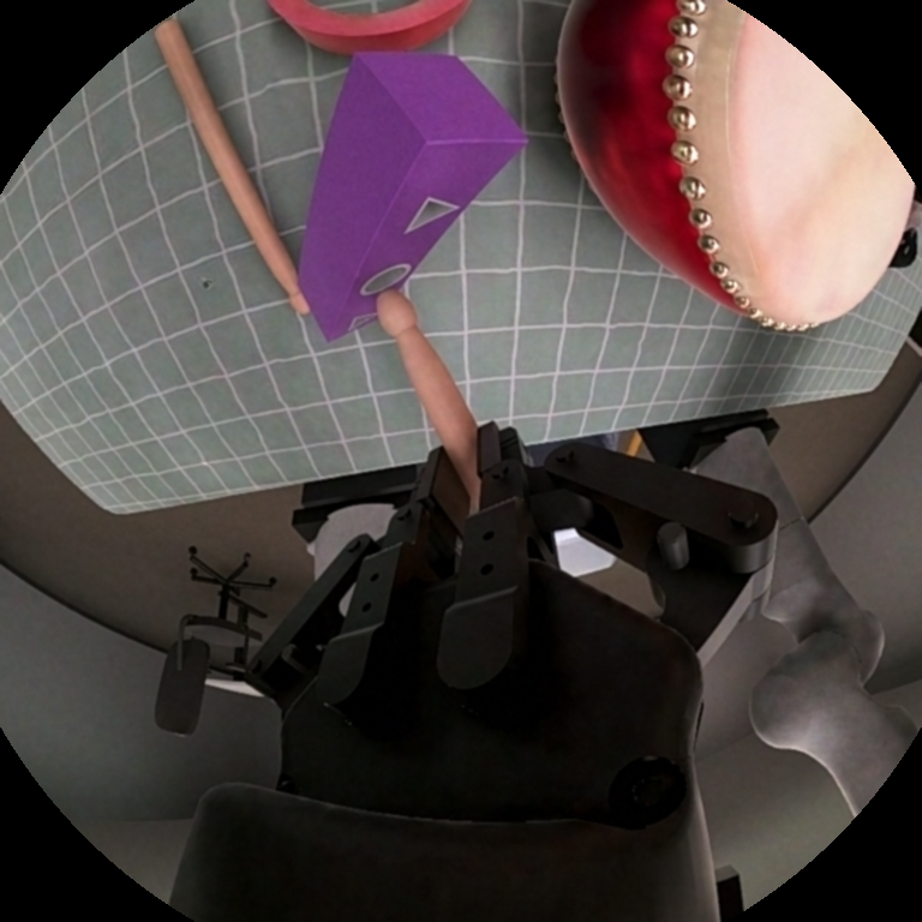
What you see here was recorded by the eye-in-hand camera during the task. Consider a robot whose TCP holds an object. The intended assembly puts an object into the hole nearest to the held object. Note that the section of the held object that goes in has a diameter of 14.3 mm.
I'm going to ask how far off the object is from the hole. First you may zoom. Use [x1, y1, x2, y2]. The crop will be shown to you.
[320, 250, 480, 410]
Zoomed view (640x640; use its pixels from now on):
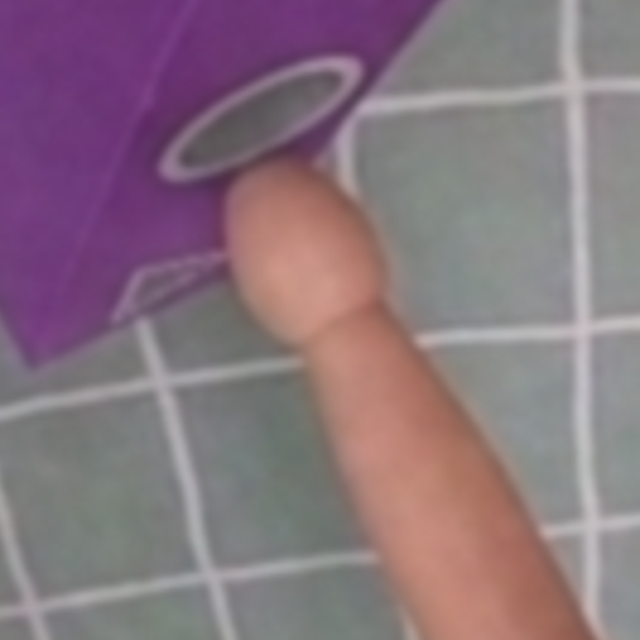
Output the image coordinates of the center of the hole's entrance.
[261, 119]
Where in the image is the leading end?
[257, 166]
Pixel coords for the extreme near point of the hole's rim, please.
[248, 95]
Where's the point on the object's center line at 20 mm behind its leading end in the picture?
[347, 335]
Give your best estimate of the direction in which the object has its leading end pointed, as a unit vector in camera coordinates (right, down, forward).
[-0.46, -0.88, -0.14]
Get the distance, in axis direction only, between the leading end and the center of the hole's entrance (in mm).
4.3
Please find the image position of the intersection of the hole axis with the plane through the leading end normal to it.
[281, 154]
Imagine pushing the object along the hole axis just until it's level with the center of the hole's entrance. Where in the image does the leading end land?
[238, 131]
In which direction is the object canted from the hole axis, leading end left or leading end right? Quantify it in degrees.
1° right
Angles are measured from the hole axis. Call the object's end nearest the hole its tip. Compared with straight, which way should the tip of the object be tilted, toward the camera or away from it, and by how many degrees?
Toward the camera, 5°
